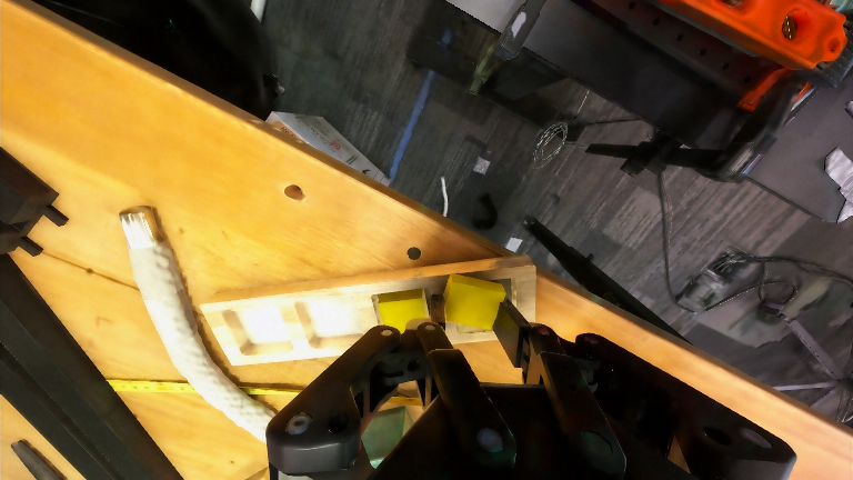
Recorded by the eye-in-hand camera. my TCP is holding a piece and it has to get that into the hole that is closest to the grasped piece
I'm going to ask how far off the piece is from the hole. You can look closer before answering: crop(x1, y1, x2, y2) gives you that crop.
crop(370, 200, 530, 360)
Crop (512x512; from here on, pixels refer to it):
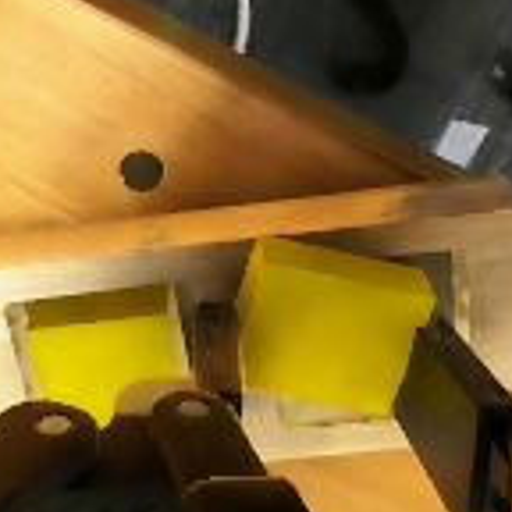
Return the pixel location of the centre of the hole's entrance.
(368, 343)
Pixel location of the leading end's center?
(319, 309)
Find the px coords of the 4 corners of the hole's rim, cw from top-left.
(258, 270), (468, 246), (472, 411), (278, 430)
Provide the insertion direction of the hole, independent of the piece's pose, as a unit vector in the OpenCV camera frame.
[0.03, -0.37, 0.93]
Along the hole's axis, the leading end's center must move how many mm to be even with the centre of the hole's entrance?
4 mm
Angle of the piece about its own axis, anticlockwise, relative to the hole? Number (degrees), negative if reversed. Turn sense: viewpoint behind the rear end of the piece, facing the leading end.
-22.0
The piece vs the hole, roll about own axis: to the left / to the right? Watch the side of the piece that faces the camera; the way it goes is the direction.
right
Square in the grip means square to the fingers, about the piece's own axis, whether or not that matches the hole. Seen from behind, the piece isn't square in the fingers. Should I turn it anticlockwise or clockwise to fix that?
anticlockwise
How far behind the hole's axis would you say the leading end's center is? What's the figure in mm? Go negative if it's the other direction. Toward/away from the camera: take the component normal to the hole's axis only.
-12
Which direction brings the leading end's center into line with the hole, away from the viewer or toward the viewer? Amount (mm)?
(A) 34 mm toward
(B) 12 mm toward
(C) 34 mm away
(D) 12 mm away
D
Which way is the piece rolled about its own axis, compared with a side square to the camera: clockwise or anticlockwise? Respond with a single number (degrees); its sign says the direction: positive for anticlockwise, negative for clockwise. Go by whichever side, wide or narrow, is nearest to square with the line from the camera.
-30.3
